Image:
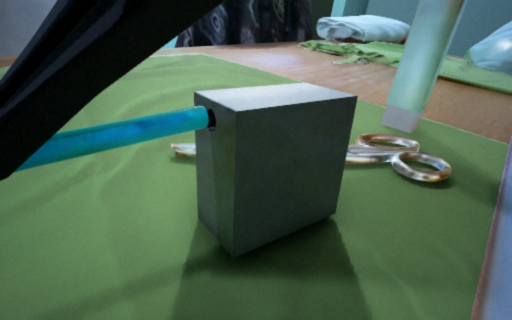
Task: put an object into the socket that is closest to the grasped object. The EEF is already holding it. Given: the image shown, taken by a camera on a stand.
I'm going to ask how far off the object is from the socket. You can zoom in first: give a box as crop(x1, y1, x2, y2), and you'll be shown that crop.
crop(120, 50, 250, 180)
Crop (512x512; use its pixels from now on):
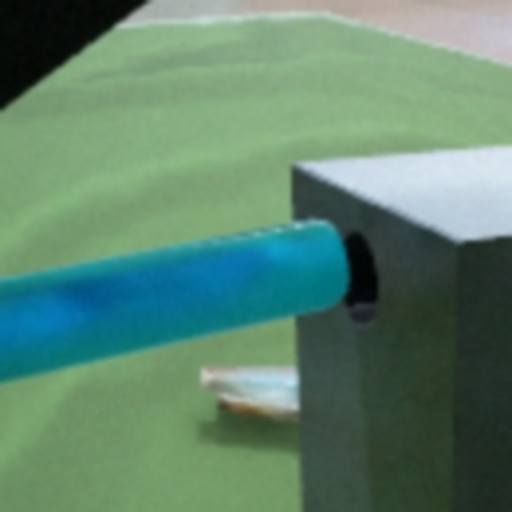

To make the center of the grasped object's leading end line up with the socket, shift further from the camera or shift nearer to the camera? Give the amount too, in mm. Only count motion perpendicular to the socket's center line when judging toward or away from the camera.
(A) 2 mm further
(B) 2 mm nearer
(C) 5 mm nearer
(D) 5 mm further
A

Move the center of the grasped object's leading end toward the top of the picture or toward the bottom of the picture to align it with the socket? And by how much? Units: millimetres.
Down, 2 mm

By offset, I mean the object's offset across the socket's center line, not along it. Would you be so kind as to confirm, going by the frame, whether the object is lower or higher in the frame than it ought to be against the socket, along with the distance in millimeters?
Higher, 2 mm

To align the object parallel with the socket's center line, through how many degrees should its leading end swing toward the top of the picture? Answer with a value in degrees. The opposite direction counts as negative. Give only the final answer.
-4

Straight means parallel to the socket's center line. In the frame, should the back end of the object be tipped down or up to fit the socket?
up

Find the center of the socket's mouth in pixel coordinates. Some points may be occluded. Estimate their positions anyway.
(358, 280)

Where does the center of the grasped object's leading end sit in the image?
(335, 260)

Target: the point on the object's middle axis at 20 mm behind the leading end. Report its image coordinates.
(101, 310)

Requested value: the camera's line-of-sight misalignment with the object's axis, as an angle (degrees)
68°

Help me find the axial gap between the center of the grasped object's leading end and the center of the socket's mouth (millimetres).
3 mm

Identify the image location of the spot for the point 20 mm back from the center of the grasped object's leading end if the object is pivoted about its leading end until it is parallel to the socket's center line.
(101, 291)
